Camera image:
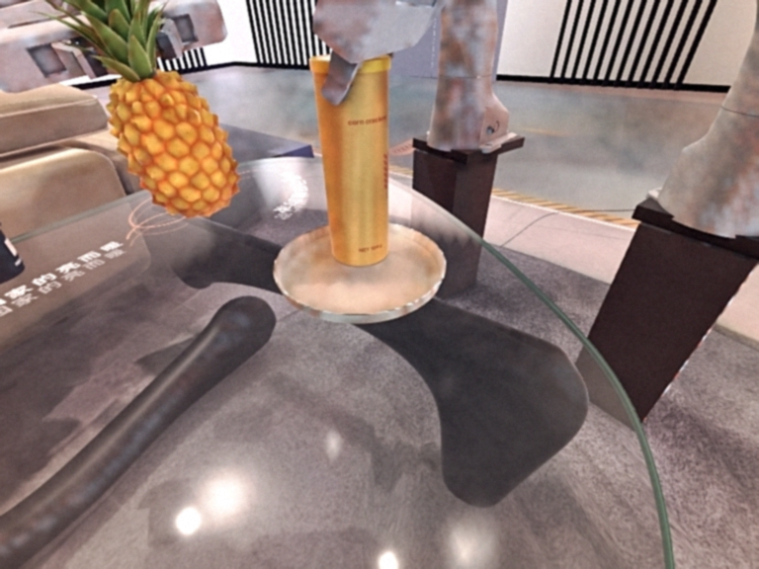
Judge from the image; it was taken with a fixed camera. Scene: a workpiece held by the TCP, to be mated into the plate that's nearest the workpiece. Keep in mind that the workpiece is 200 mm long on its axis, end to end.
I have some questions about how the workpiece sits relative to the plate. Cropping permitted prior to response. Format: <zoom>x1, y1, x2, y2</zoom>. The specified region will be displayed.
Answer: <zoom>150, 60, 490, 400</zoom>
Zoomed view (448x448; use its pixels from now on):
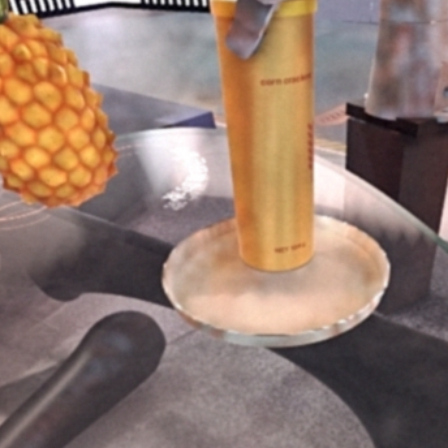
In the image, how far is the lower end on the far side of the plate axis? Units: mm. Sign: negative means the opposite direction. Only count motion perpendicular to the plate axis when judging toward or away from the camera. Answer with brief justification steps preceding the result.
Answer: Lower end at [277, 252], plate at [275, 262]
Gap along the axis ≈ 1.0 mm
Pushed straight in, it lands at [277, 253]
Its miss has a component of 8.2 px further from the camera
Scale that way ≈ 0.59 px/mm
Offset = 8.2 / 0.59 = 13.9 mm
Answer: 13.9
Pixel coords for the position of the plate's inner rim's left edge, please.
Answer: [165, 267]
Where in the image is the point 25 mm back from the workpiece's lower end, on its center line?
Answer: [276, 228]
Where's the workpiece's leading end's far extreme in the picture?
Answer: [276, 234]
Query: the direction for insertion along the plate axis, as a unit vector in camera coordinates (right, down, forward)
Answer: [0.01, 0.80, 0.60]
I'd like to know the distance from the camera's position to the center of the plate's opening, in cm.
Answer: 42.7 cm
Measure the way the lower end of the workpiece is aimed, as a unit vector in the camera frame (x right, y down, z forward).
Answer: [0.02, 0.81, 0.59]
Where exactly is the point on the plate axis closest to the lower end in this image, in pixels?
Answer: [275, 261]
